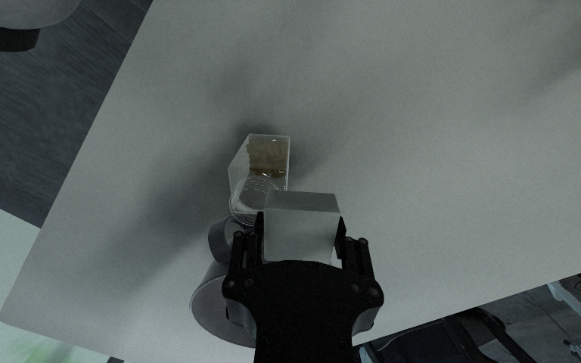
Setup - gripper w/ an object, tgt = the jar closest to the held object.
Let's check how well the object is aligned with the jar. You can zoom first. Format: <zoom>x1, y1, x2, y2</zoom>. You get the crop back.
<zoom>190, 140, 390, 340</zoom>
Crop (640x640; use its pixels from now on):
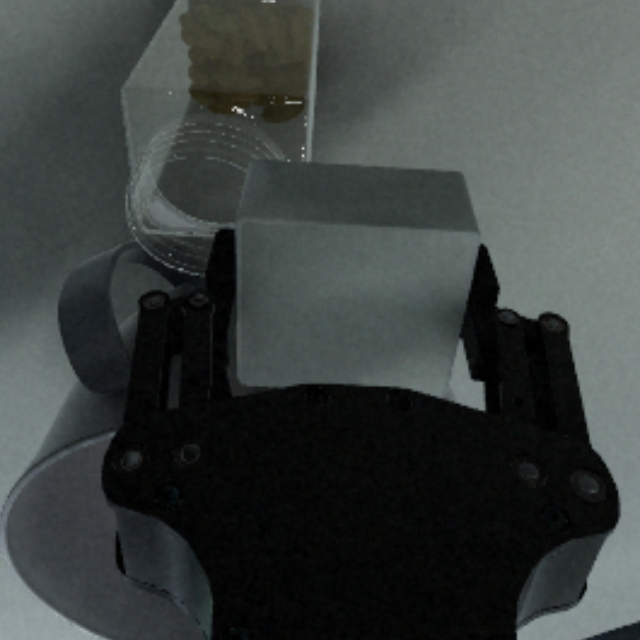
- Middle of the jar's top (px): (204, 219)
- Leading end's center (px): (349, 249)
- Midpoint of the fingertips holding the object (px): (349, 268)
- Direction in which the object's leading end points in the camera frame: [0.03, -0.49, 0.87]
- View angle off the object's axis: 40°
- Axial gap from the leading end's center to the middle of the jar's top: 4.4 mm
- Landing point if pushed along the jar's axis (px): (349, 239)
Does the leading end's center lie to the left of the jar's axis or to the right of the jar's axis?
Right
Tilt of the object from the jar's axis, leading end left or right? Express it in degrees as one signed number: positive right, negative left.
1
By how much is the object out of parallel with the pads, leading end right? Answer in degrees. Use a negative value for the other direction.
0
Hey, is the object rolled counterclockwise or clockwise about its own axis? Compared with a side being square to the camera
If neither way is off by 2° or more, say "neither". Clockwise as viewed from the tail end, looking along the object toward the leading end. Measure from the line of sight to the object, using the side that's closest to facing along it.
Clockwise
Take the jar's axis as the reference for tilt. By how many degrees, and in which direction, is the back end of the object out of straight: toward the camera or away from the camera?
3°, toward the camera
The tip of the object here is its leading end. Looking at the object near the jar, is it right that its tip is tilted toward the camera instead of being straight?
No
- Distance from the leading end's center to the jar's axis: 42.1 mm
